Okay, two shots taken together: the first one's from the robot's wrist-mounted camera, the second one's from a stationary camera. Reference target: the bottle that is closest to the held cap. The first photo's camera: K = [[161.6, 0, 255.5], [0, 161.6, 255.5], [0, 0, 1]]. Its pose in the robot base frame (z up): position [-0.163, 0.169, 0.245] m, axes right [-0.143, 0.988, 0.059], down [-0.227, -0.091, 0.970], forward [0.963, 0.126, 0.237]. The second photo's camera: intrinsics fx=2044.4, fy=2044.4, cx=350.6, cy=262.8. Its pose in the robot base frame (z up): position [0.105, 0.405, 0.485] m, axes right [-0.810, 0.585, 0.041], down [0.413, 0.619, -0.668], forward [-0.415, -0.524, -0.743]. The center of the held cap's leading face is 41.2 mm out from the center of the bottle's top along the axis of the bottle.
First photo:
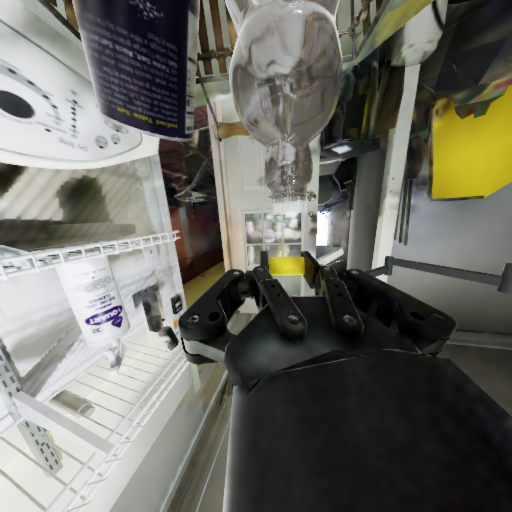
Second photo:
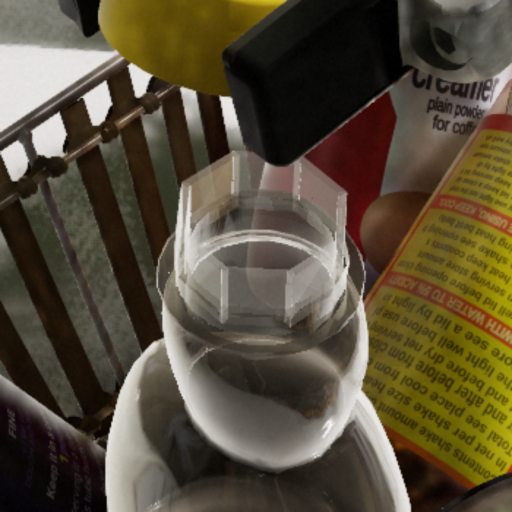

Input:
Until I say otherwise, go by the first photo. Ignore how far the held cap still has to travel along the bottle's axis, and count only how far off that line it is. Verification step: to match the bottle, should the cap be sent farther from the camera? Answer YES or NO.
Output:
NO
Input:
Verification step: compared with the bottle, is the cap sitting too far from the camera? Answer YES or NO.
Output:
YES
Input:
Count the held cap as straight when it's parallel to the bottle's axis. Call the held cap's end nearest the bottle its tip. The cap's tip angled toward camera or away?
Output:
away
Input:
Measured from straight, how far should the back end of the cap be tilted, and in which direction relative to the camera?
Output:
18.0°, away from the camera
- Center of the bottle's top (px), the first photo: (288, 213)
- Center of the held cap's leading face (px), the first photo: (285, 257)
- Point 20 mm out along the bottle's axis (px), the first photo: (289, 237)
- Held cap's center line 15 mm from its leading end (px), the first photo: (286, 273)
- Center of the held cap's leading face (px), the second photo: (214, 37)
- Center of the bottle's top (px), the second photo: (262, 211)
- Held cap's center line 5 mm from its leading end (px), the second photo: (221, 7)
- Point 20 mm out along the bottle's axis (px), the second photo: (263, 122)
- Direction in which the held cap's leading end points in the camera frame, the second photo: [-0.23, 0.81, 0.54]
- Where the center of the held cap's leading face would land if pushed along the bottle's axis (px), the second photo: (216, 230)
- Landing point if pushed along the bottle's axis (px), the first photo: (285, 214)
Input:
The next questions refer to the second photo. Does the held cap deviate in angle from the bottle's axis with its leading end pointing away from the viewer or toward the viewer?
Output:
Toward
